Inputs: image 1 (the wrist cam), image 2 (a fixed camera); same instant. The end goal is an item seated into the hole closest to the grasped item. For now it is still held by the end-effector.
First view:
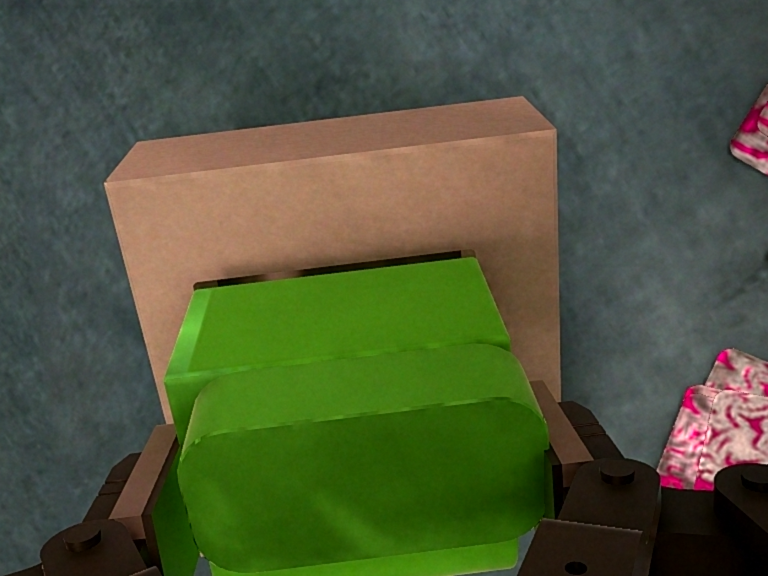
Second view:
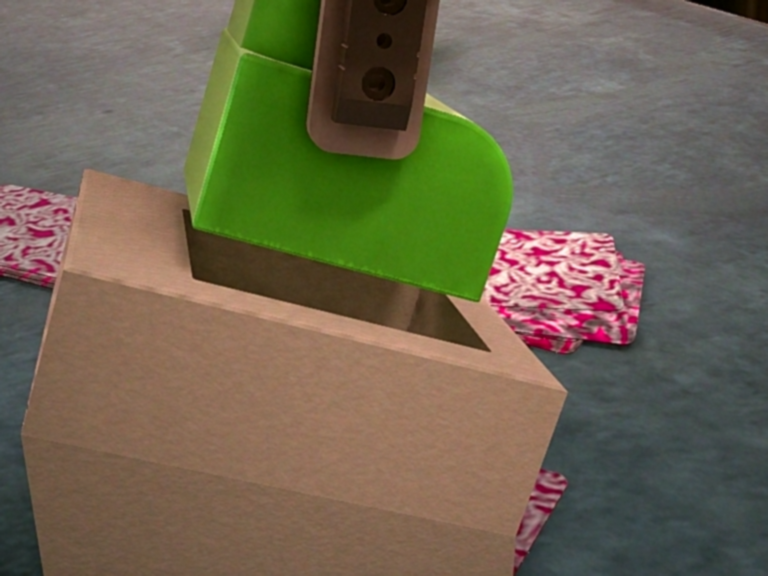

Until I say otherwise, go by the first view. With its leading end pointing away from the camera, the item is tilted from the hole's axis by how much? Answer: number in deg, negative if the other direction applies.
0

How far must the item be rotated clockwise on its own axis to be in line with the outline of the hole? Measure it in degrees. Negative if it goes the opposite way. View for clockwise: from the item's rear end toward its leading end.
0

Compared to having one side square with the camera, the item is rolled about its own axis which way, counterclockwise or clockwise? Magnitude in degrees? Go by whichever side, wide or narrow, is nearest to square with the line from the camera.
Counterclockwise, 4°

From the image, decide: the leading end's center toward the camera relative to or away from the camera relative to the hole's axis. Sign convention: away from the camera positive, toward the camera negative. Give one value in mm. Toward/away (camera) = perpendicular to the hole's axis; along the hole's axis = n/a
-4

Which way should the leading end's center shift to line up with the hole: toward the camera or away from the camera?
Away
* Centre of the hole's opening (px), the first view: (351, 390)
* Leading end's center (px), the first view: (352, 396)
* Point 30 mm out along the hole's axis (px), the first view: (355, 466)
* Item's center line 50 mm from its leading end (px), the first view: (360, 551)
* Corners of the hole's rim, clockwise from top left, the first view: (192, 282), (475, 248), (489, 483), (243, 513)
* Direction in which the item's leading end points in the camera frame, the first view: [-0.06, -0.42, 0.90]
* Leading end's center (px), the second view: (320, 232)
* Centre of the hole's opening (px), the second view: (325, 275)
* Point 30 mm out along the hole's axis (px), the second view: (363, 151)
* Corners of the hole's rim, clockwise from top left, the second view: (181, 208), (428, 272), (493, 353), (192, 279)
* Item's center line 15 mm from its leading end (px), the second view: (339, 170)
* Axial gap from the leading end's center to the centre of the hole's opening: 9 mm
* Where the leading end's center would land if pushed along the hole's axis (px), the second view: (309, 270)
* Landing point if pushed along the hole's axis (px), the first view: (351, 375)

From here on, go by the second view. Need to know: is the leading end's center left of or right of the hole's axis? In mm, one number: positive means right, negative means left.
-4

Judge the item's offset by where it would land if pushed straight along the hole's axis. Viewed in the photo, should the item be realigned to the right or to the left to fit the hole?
Right
